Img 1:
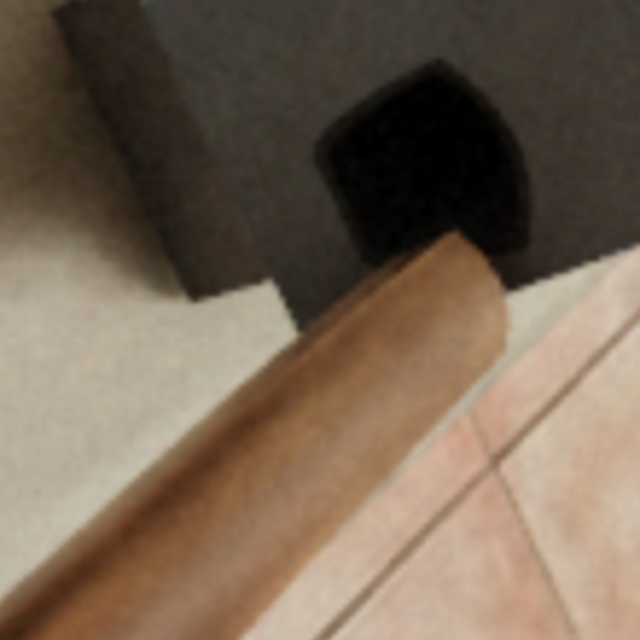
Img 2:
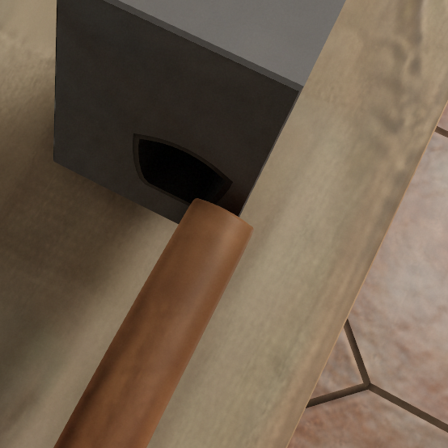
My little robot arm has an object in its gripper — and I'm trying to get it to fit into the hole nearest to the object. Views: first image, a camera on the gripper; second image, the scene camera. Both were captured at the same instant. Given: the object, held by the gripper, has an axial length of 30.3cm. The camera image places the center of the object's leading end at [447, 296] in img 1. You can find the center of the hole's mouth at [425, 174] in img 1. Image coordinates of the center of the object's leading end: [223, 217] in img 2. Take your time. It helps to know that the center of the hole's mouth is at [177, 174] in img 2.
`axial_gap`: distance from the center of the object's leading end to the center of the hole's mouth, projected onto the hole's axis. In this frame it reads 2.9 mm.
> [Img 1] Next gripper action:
Swing the object's tail end 11° to the right and 4° toward the top of the picture, pivoting on its leading end. Shift the object 3.1 mm to the left and 11.1 mm toward the top of the picture. Then slide it straight in.
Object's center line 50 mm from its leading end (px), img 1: [168, 556]
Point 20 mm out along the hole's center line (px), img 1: [365, 247]
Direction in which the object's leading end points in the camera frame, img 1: [0.49, -0.21, 0.84]
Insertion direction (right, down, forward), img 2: [0.45, -0.75, 0.48]
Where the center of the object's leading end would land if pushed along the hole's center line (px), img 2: [229, 205]
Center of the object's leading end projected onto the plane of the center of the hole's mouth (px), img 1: [455, 285]
